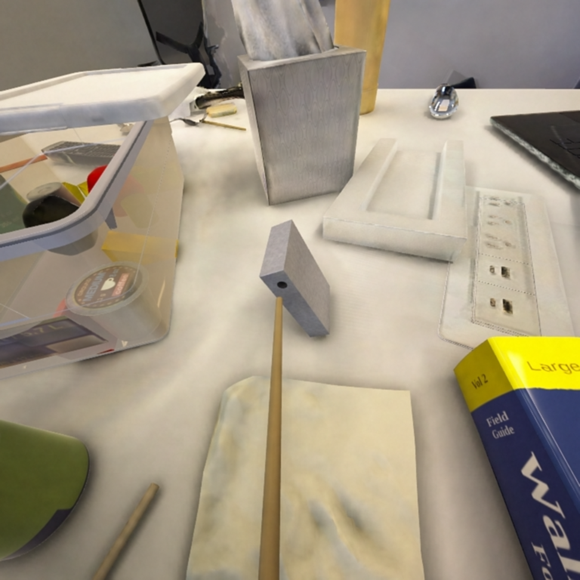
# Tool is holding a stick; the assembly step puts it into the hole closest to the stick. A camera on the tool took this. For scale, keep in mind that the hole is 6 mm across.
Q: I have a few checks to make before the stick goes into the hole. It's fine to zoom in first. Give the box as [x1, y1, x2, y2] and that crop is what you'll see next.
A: [230, 260, 330, 360]
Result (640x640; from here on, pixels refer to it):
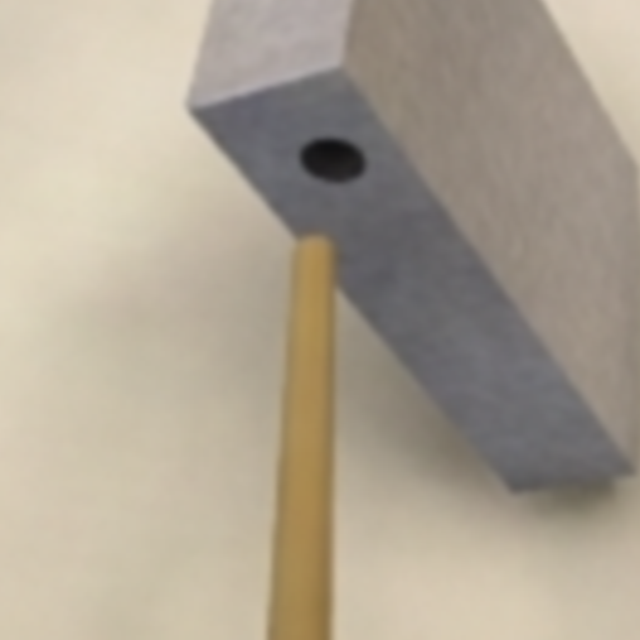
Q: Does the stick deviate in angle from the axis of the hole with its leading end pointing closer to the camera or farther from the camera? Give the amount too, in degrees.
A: 9.9° farther
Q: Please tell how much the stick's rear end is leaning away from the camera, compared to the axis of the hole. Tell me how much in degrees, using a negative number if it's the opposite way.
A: -9.9
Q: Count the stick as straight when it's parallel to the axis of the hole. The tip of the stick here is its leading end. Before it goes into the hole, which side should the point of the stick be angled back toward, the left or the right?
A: It should be angled back toward the right.
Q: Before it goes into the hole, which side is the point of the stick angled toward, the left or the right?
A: It's angled toward the left.
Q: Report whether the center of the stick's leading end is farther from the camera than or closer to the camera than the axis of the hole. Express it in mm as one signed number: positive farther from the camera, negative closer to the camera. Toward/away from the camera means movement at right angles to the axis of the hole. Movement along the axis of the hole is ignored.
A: 3.3
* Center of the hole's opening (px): [332, 160]
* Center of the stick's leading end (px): [314, 250]
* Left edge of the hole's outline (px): [299, 155]
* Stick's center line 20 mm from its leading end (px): [307, 425]
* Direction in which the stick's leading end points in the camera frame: [-0.01, -0.66, 0.75]
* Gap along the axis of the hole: 7.7 mm
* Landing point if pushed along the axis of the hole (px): [325, 183]
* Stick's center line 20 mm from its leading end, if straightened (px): [281, 448]
